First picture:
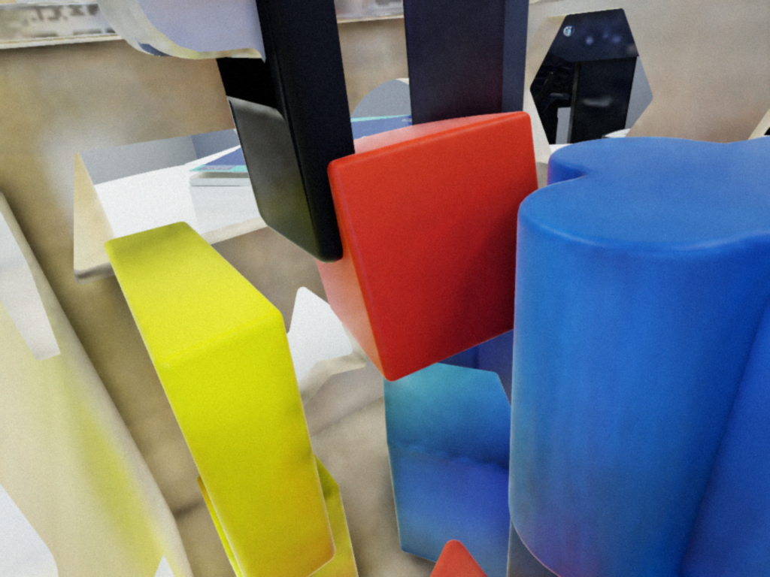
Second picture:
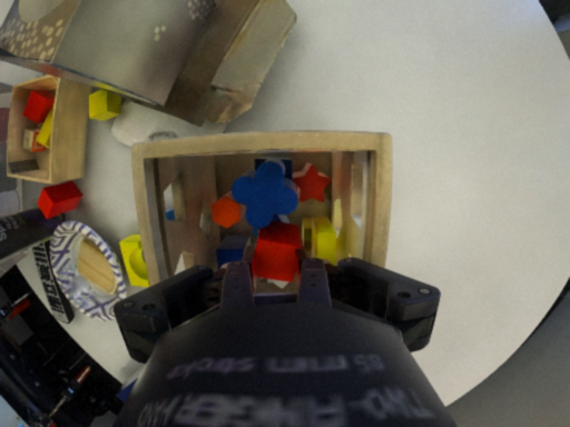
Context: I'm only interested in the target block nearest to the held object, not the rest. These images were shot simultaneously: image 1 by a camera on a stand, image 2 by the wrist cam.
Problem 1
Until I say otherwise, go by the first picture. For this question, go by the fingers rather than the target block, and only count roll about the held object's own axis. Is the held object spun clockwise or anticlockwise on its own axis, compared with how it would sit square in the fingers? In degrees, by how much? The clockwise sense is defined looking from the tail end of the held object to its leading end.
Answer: 13 degrees clockwise
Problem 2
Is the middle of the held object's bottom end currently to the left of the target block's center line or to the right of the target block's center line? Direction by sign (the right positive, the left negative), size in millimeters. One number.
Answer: -2.1
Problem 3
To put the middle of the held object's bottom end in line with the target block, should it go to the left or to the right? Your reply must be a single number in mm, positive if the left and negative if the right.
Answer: -2.1
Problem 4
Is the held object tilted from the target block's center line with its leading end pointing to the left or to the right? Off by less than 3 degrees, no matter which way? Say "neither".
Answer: right
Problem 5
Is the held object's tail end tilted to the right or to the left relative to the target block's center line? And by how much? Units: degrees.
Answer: 7 degrees left
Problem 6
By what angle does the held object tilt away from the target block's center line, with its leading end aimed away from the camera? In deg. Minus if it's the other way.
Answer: -3
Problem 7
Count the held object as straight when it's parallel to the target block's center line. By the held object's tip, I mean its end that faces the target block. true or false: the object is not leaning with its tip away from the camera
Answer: true
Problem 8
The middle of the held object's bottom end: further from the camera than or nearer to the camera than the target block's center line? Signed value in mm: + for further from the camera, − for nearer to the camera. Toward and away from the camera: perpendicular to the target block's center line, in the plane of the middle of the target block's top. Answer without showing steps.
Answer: -7.9
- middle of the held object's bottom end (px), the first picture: (429, 311)
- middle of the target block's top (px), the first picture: (443, 403)
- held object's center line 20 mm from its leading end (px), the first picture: (409, 205)
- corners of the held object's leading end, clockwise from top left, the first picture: (329, 309), (455, 262), (554, 314), (389, 388)
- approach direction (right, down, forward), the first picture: [0.09, 0.87, 0.49]
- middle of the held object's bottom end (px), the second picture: (276, 239)
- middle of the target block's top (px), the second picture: (270, 232)
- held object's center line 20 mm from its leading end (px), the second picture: (276, 251)
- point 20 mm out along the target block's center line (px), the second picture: (269, 240)
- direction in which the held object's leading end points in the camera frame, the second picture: [-0.04, -0.35, 0.94]
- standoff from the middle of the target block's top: 29.9 mm
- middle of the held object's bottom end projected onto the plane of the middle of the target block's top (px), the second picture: (278, 227)
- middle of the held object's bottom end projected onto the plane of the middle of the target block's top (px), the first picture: (435, 429)
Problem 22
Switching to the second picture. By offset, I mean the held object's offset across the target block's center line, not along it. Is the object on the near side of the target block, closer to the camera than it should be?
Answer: Yes
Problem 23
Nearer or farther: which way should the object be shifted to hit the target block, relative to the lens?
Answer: Farther
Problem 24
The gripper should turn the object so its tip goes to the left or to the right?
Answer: So the tip goes to the right.
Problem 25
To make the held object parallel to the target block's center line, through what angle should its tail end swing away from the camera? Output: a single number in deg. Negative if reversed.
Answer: -6
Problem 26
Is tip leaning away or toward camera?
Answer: toward
